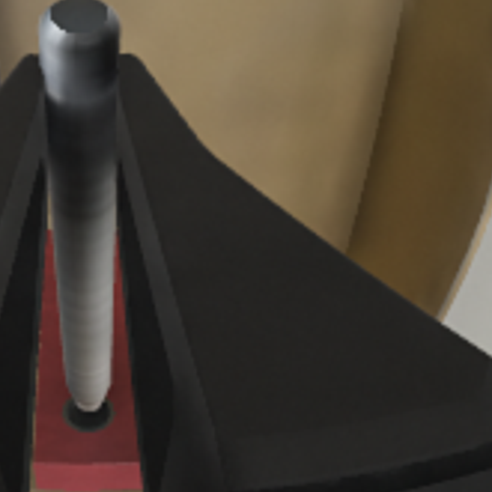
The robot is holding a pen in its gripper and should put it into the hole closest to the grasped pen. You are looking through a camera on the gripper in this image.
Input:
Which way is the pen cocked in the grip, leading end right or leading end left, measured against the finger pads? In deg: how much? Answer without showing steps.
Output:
0°

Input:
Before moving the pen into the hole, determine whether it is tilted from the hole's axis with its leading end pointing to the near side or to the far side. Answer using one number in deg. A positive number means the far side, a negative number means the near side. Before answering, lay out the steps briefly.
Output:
If it were straight, the pen would be seen about 33° from end-on
It's seen about 20° from end-on
Its back end leans 33 - 20 = 13° to the near side, so its leading end points to the far side
=> 13

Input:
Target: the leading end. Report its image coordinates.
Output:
(89, 402)

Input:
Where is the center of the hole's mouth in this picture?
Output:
(88, 412)

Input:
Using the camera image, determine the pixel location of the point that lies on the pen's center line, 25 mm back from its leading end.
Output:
(87, 368)

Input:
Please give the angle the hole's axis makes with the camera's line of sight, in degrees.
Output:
32

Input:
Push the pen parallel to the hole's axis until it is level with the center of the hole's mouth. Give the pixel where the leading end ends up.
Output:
(89, 405)
